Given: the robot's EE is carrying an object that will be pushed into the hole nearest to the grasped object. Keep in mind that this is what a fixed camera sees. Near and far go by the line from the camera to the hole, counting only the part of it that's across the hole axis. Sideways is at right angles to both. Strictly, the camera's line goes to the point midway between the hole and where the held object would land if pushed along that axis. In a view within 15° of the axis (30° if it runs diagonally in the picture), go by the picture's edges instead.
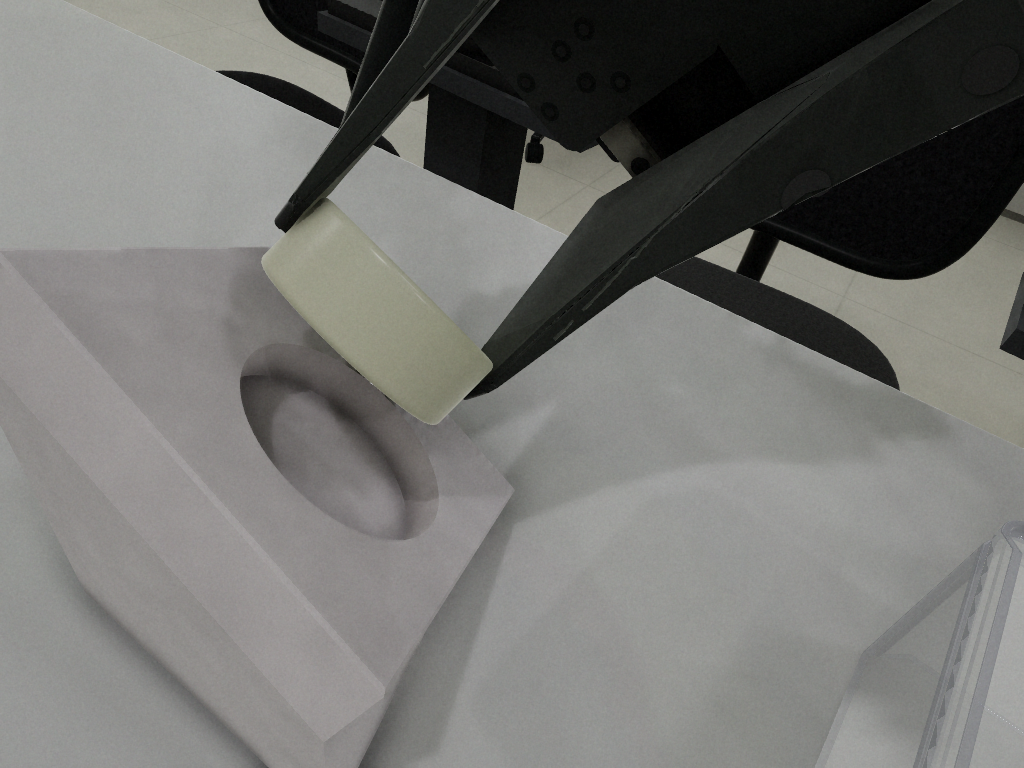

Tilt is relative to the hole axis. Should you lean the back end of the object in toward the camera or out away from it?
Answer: toward
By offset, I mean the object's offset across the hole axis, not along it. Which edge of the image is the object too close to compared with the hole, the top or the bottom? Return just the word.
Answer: top
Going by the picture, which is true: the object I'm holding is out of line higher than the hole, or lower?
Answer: higher
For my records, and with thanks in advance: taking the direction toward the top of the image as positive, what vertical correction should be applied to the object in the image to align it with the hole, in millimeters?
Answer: -13 mm
